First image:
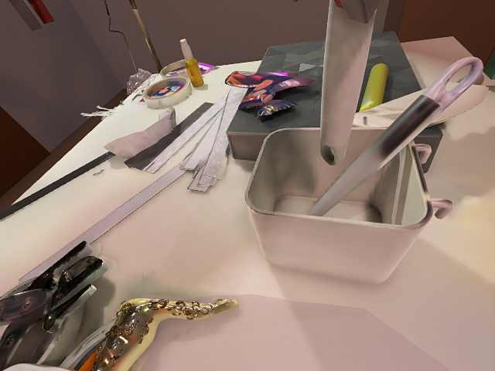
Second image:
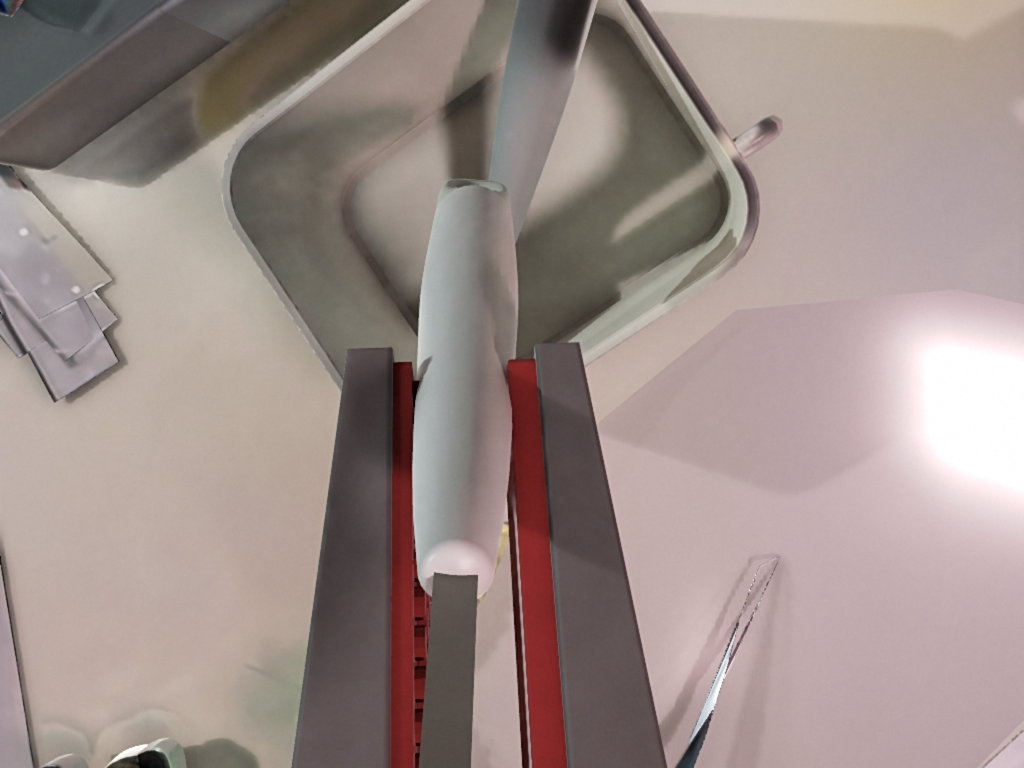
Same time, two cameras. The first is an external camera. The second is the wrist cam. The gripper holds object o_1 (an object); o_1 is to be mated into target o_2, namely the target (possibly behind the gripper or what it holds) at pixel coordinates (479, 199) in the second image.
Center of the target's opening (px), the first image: x=329, y=166
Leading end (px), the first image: x=331, y=161
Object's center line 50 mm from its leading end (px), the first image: x=339, y=96
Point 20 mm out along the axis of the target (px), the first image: x=332, y=138
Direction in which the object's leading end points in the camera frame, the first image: [0.25, 0.42, 0.87]
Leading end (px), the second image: x=474, y=193
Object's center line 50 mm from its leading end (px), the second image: x=470, y=266
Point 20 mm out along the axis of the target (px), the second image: x=457, y=197
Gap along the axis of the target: 3.0 mm
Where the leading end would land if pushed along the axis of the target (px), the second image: x=477, y=193
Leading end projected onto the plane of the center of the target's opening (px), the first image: x=330, y=164

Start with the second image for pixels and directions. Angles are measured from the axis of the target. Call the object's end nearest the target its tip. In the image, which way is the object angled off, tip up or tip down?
Tip up

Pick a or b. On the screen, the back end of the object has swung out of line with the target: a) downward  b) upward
a

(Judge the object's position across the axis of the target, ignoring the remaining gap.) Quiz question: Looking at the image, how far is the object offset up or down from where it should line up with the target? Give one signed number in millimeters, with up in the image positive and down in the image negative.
+1.1 mm

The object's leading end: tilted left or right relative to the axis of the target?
Left

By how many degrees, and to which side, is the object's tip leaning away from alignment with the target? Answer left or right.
10.1 degrees, left

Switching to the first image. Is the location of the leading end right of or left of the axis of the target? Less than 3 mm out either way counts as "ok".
ok
